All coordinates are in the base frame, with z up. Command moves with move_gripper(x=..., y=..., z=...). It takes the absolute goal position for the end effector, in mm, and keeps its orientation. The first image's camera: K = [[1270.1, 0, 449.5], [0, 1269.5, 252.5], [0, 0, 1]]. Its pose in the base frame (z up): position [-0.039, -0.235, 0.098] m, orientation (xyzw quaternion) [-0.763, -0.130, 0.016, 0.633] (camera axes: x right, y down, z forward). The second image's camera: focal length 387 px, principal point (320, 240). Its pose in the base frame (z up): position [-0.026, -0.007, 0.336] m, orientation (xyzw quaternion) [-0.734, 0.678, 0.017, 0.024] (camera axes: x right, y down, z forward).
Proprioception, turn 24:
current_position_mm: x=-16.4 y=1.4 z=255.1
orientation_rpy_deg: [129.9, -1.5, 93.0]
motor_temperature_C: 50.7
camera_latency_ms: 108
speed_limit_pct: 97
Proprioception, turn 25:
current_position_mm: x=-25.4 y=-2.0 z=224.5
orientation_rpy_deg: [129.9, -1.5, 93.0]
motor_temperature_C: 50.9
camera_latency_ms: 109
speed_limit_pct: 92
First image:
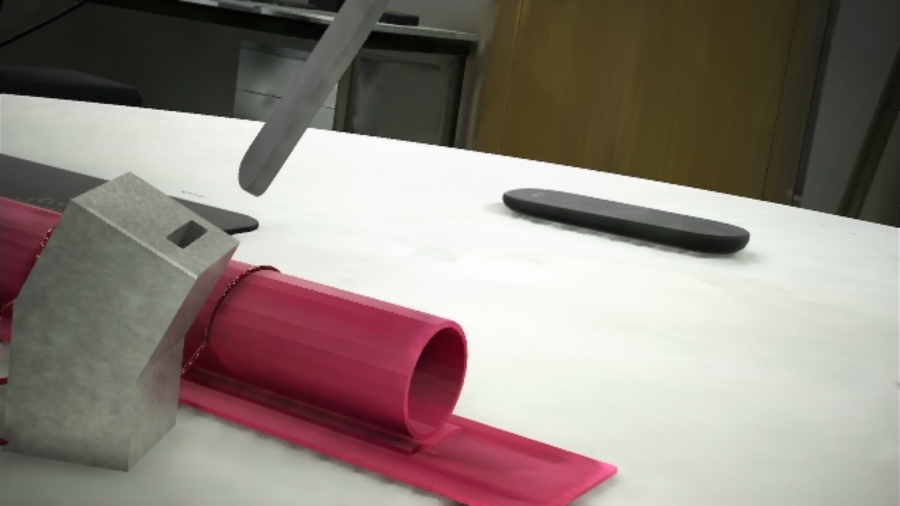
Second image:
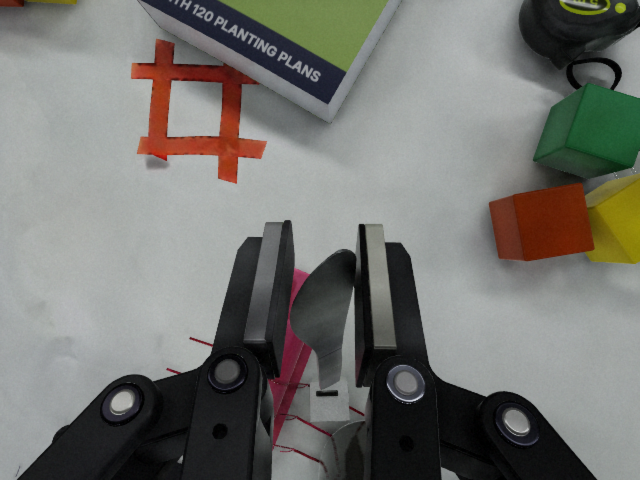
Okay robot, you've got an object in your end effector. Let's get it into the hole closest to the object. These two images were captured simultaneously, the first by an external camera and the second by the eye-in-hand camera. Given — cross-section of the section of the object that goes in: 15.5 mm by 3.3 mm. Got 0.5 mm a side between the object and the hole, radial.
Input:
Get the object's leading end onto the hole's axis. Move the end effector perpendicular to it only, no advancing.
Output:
move_gripper(x=-30.5, y=-0.6, z=226.8)
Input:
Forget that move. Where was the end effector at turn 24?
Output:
x=-16.4 y=1.4 z=255.1
